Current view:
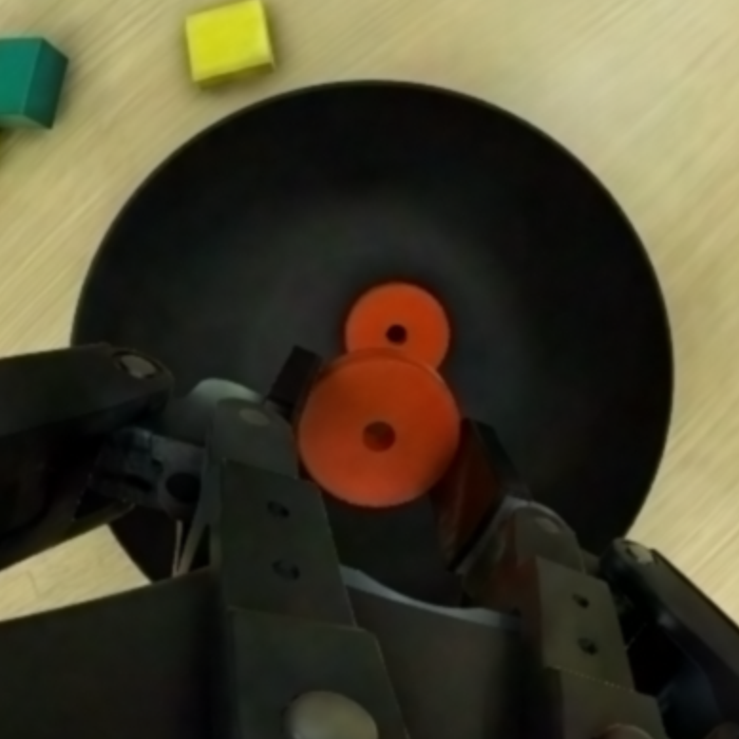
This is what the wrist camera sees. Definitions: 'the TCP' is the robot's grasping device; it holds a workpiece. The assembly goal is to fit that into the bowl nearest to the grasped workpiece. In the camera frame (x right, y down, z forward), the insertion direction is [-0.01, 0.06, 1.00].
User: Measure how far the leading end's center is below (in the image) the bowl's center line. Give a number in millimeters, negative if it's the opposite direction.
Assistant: +2
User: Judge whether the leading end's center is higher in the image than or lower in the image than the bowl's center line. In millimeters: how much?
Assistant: lower, 2 mm
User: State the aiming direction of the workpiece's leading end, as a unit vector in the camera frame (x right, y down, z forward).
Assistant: [-0.02, -0.06, 1.00]
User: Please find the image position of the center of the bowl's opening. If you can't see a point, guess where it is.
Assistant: (373, 407)
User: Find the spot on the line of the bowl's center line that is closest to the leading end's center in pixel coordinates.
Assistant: (374, 414)
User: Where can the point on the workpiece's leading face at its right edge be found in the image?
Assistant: (453, 419)
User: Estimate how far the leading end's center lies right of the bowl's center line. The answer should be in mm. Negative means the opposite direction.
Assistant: +1
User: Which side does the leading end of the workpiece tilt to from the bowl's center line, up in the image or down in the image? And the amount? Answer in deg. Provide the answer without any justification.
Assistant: up, 7.1 degrees
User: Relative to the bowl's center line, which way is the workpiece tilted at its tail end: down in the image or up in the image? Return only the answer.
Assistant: down
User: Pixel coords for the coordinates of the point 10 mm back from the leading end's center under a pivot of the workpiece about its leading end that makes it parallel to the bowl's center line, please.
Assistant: (378, 431)
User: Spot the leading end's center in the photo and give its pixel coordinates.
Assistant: (377, 420)
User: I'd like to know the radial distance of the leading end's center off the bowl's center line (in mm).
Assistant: 2 mm
